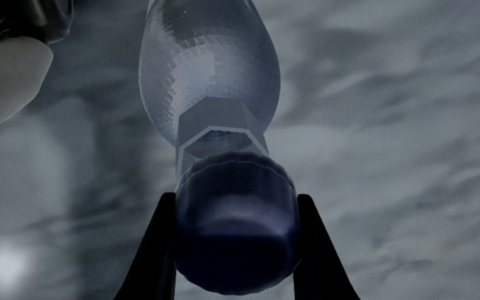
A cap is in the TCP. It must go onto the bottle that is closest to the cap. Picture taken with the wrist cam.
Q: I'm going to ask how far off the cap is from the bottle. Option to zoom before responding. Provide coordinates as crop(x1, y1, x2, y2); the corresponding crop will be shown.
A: crop(140, 50, 390, 300)
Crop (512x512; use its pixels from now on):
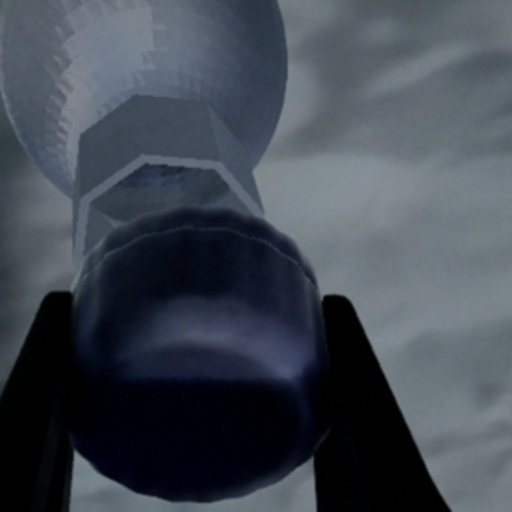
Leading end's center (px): (195, 296)
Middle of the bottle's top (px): (168, 238)
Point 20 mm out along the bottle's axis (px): (179, 318)
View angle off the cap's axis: 40 deg
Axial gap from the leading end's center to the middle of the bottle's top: 12.5 mm
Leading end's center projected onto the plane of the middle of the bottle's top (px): (187, 248)
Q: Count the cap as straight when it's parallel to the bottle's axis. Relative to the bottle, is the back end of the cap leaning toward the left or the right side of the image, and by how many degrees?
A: Toward the left side, 5 degrees
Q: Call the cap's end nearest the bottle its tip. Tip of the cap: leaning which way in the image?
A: Right
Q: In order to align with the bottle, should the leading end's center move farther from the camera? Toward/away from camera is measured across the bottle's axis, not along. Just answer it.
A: No
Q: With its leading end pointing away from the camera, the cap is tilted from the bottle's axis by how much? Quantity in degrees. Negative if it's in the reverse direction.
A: -5
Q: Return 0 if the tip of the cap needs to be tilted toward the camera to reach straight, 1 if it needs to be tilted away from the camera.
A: 1
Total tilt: 7 deg
